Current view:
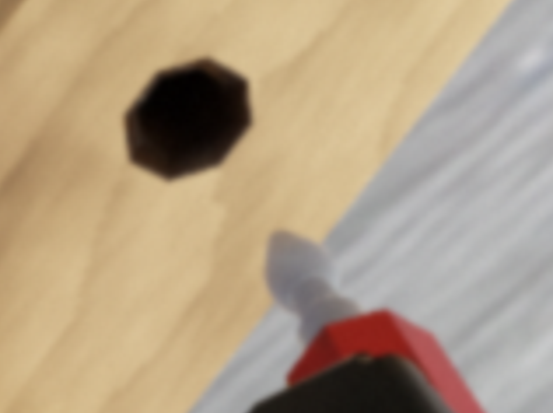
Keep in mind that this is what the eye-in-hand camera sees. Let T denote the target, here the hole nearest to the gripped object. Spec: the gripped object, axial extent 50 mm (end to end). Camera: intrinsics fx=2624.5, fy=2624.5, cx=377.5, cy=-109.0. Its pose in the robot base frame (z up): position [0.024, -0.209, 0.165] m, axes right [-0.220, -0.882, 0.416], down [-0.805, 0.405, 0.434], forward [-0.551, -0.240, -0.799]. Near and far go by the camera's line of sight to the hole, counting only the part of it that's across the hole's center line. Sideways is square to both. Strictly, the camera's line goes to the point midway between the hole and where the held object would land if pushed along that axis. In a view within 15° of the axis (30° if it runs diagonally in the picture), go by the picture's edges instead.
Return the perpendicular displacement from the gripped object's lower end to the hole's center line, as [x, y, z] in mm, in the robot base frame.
[1.8, 0.7, 0.0]
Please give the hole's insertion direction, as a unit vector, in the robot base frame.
[0.00, 0.00, -1.00]
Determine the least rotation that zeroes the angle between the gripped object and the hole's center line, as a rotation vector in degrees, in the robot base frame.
[5, -7, 0]
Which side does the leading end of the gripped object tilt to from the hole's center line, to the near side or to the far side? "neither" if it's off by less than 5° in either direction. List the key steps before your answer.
If it were straight, the gripped object would be seen about 41° from end-on
It's seen about 33° from end-on
Its back end leans 41 - 33 = 8° to the near side, so its leading end points to the far side
Answer: far side
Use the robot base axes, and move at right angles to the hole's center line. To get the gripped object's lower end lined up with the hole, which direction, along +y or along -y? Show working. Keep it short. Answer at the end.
Move right ≈ -0.3 mm, along [0.23, -0.97, 0.00]
Move to the far side ≈ -1.9 mm, along [-0.97, -0.23, 0.00]
y: -0.3 × -0.97 + -1.9 × -0.23 = 0.7 mm
Answer: +y
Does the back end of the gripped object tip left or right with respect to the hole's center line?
left
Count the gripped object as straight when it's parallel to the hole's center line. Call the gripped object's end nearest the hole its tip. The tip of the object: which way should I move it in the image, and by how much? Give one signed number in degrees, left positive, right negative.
3°
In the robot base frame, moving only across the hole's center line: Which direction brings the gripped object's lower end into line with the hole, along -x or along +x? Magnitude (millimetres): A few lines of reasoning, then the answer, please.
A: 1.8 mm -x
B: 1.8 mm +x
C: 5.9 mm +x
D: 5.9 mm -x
Move right ≈ -0.3 mm, along [0.23, -0.97, 0.00]
Move to the far side ≈ -1.9 mm, along [-0.97, -0.23, 0.00]
x: -0.3 × 0.23 + -1.9 × -0.97 = 1.8 mm
Answer: B
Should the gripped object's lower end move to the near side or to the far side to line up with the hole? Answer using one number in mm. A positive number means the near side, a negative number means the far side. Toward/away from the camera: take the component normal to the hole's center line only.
1.9
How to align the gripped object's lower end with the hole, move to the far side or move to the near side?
near side
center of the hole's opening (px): (188, 119)
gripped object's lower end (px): (279, 239)
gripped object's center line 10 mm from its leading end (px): (326, 318)
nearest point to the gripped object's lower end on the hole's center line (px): (262, 223)
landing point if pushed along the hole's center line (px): (204, 135)
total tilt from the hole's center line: 9°
